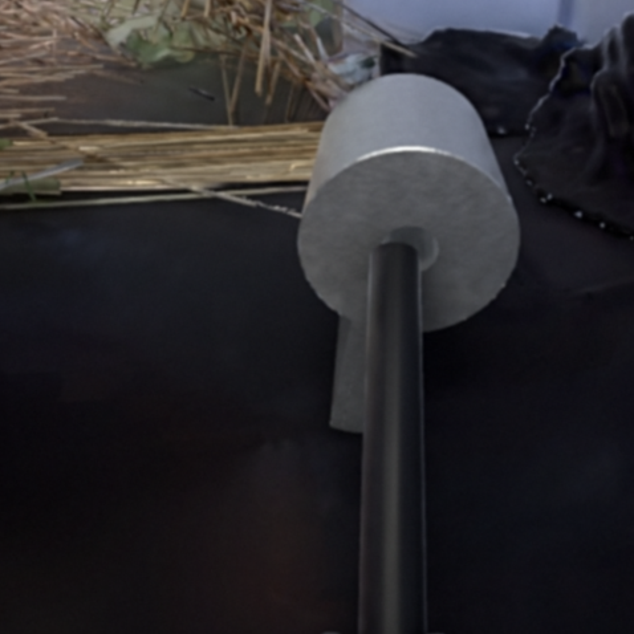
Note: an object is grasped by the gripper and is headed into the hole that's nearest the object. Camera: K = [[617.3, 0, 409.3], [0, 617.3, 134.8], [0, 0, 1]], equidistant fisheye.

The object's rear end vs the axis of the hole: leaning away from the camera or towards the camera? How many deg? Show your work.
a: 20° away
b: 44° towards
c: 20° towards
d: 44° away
If it were straight, the object would be seen about 34° from end-on
It's seen about 54° from end-on
Its rear end leans 54 - 34 = 20° away from the camera, so its leading end points towards the camera
So: a

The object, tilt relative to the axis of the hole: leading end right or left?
Right

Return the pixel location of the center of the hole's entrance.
[409, 250]

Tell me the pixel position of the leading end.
[394, 256]

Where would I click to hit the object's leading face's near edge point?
[393, 241]

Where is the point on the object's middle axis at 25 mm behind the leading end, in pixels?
[393, 344]

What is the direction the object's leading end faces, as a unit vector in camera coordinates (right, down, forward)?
[0.00, -0.68, 0.73]

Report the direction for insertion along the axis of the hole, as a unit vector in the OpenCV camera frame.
[-0.04, -0.39, 0.92]

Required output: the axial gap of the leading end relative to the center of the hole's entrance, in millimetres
2.4

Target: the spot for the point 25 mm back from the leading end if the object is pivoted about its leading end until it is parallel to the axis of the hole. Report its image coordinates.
[396, 320]

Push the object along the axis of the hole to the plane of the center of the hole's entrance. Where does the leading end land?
[394, 251]

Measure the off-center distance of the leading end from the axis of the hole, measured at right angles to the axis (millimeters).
3.8
